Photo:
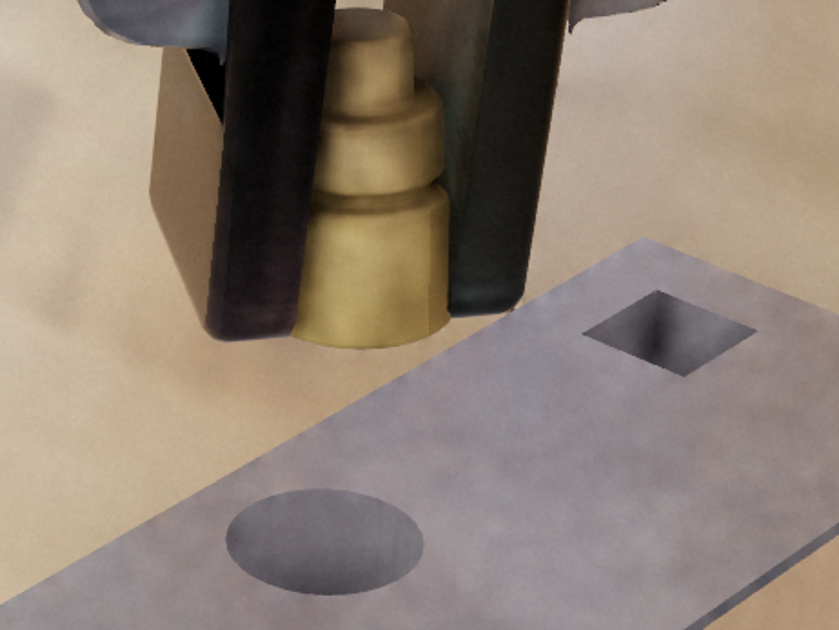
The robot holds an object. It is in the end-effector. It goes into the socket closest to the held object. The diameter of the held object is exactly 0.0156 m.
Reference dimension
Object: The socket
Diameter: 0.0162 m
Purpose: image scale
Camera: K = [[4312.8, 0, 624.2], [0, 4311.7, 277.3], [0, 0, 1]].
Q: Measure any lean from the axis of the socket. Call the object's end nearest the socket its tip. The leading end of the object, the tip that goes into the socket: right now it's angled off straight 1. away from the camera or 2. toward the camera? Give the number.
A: 2

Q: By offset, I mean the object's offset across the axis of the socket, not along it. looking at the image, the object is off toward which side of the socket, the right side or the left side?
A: the right side

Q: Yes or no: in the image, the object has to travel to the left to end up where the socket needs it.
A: Yes

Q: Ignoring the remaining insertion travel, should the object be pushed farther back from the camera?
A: No.

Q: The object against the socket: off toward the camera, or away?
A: away
